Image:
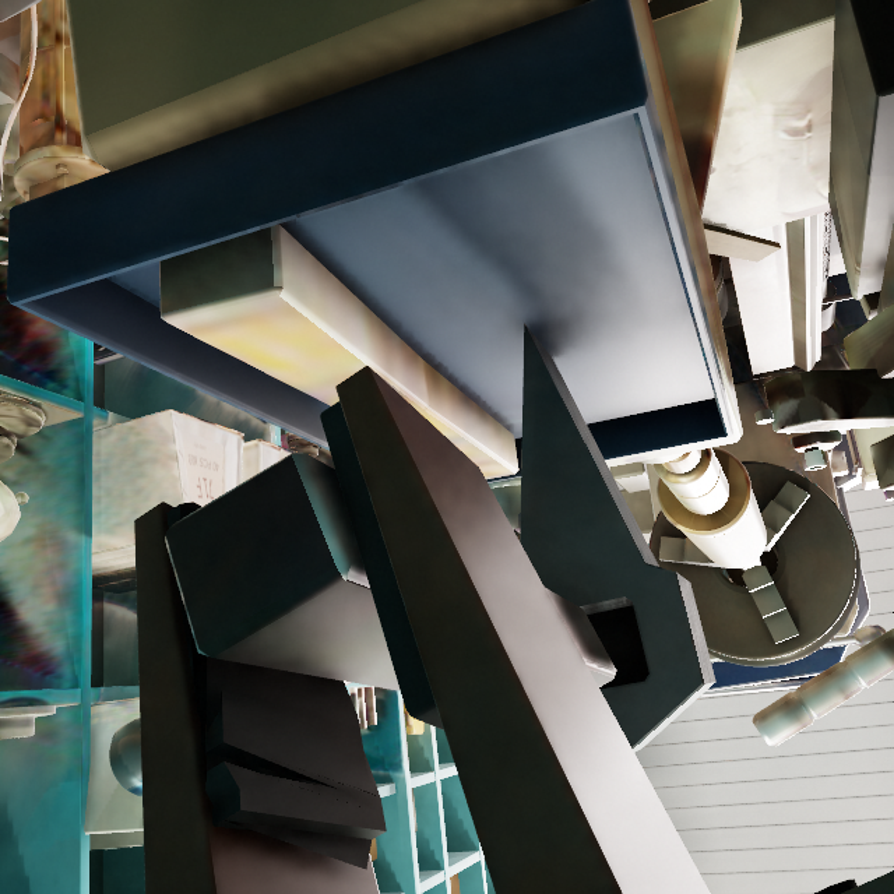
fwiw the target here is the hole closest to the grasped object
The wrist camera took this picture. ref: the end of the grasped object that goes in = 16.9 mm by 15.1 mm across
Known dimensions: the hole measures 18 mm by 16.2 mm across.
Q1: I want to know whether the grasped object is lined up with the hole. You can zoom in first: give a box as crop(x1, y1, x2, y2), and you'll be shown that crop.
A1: crop(410, 530, 680, 800)
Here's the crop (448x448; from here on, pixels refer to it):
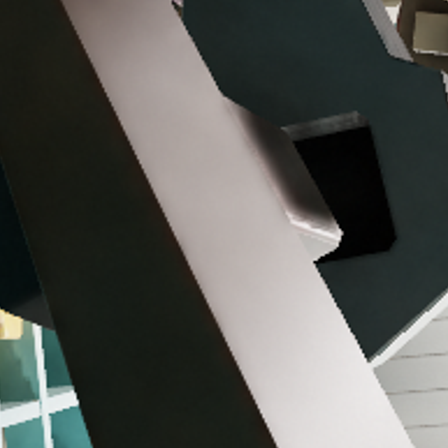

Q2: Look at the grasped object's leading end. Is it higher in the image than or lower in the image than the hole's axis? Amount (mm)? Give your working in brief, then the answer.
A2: Leading end at [254, 219], hole at [307, 193]
Gap along the axis ≈ 7.5 mm
Pushed straight in, it lands at [269, 219]
Its miss has a component of 26.1 px toward the bottom of the picture
Scale that way ≈ 8.66 px/mm
Offset = 26.1 / 8.66 = 3.0 mm
So: 3.0 mm lower

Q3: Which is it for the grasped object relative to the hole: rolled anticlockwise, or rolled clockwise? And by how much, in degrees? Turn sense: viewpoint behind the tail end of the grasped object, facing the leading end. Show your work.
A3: Across its leading end, its midline runs from [193, 255] to [317, 182]
Matched to the hole, that would run from [186, 233] to [325, 205]
So it's rolled about 18° anticlockwise
So: 18° anticlockwise

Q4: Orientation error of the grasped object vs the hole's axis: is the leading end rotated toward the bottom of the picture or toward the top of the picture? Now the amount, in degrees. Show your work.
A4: Leading end at [254, 219]
10 mm back along its center line: [226, 208]
If it were straight, that would be at [232, 219]
The difference has a component of 10.5 px toward the top of the picture
At about 9.49 px/mm, that's 10.5 / 9.49 = 1.1 mm
Its tail end leans asin(1.1 / 10) = 6° that way, so its leading end points toward the bottom of the picture
So: 6° down
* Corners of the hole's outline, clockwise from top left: [220, 140], [365, 109], [399, 248], [248, 276]
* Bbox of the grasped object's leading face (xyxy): [164, 125, 350, 315]
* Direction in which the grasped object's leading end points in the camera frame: [0.42, 0.32, 0.85]
